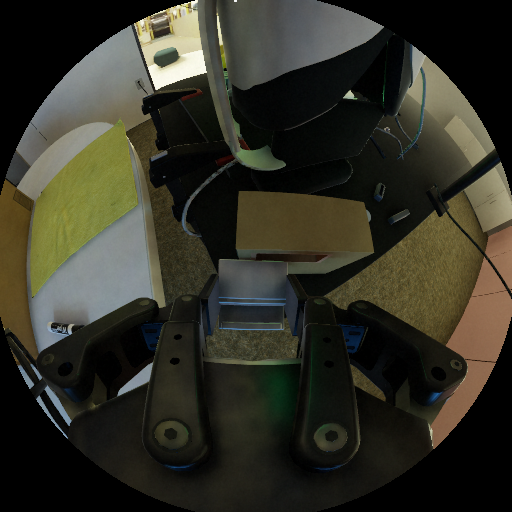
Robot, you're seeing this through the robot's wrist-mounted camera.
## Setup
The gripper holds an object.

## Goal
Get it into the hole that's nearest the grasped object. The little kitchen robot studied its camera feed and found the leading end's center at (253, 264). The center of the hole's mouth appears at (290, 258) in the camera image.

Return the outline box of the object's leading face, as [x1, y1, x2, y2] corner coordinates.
[218, 258, 288, 270]
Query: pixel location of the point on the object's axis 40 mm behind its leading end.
(251, 326)
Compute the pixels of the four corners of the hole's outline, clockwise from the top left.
(256, 253), (328, 254), (316, 262), (255, 261)
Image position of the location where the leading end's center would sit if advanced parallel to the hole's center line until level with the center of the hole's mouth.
(253, 260)
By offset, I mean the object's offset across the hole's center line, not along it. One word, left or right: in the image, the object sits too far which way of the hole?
left
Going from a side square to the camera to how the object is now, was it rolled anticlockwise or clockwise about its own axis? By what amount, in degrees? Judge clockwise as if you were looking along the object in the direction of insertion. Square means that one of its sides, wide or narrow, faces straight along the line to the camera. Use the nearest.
clockwise, 2°
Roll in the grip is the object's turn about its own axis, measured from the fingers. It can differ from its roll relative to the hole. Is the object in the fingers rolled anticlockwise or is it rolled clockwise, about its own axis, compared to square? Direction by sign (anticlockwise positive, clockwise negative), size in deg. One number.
-2
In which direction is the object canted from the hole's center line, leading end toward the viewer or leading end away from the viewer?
away
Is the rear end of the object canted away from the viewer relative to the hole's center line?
no
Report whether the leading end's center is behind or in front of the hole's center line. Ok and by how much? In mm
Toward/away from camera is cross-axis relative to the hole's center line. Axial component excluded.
Unclear from this view: somewhere between 3.0 mm behind and 14.0 mm behind. A closer look or another angle would help.
